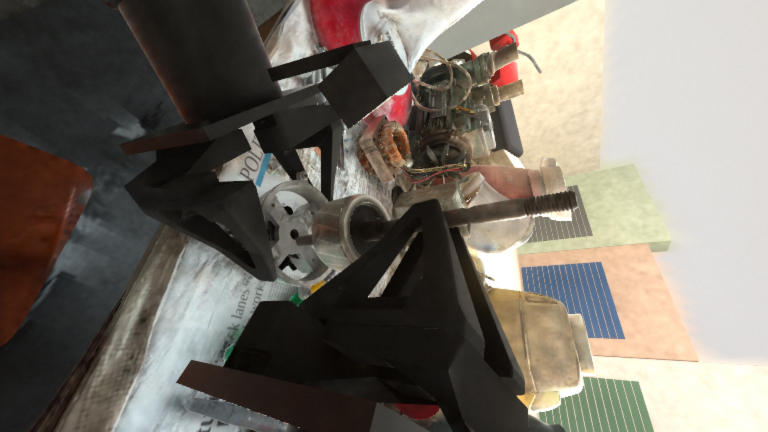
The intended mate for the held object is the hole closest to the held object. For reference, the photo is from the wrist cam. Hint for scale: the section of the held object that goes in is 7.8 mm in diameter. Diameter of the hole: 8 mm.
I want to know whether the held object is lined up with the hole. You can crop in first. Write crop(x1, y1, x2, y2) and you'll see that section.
crop(250, 190, 350, 290)
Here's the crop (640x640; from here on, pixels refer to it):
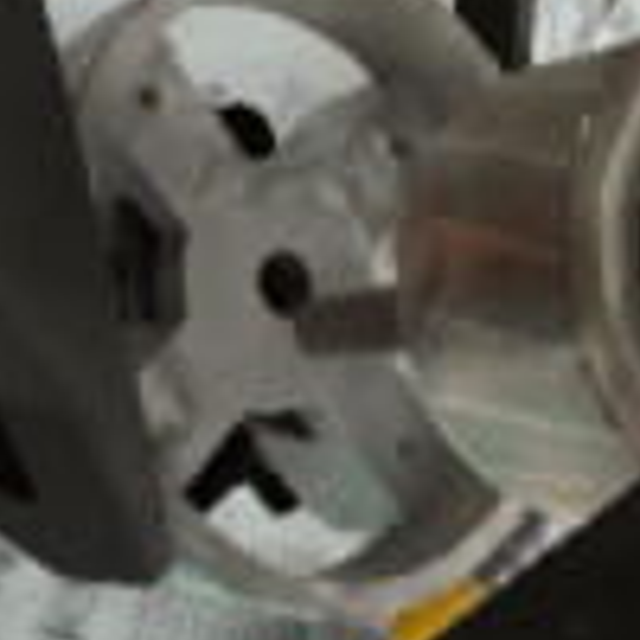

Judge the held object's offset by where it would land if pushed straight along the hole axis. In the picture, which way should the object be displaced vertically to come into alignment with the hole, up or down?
Up

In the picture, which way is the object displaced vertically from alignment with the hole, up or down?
Down
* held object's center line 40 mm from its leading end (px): [562, 292]

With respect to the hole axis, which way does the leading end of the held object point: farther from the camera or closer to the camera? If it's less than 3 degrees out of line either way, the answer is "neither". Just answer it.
farther
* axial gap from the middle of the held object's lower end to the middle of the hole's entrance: 12 mm
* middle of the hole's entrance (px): [285, 284]
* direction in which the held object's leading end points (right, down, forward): [-0.78, 0.15, 0.60]
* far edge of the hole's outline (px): [310, 279]
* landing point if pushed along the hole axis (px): [251, 341]
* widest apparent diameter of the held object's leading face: 68 px
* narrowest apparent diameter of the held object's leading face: 57 px

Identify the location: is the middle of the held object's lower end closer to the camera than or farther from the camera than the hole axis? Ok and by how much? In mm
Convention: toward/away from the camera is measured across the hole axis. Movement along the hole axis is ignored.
closer, 7 mm

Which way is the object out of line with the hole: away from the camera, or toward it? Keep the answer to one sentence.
It is out of line toward the camera.
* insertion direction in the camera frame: [-0.86, 0.17, 0.48]
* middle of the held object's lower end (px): [322, 329]
